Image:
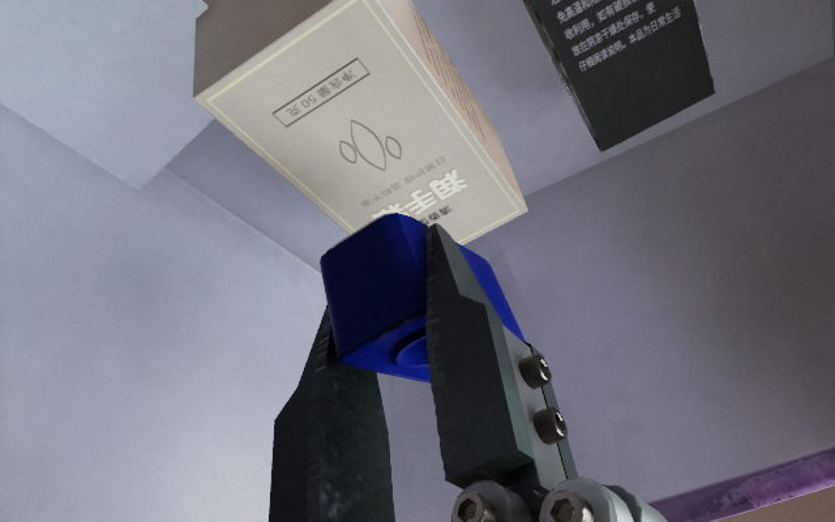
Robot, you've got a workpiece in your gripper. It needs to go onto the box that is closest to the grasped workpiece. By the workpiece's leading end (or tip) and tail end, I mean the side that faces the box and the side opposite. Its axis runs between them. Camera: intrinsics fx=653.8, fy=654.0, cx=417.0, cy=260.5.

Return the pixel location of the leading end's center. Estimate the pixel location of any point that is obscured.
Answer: [410, 258]
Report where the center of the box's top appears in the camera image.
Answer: [386, 164]
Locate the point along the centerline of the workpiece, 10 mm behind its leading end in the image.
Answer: [422, 295]
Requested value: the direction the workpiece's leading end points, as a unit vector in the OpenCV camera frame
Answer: [-0.28, -0.84, 0.46]
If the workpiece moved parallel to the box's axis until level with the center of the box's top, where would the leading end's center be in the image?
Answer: [385, 152]
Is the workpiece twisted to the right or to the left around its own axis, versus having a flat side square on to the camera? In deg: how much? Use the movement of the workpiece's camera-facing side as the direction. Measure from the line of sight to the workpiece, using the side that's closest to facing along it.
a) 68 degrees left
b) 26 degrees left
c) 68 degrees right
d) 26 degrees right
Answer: b
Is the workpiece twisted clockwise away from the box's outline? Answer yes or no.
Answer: No
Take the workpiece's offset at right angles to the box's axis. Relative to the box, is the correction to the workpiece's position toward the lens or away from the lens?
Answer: Away from the lens
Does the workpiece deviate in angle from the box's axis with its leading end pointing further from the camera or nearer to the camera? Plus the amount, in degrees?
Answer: nearer, 11 degrees
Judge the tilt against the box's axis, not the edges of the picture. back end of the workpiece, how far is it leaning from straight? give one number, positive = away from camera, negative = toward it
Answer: +11°
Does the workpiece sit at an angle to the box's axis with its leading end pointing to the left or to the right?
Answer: left
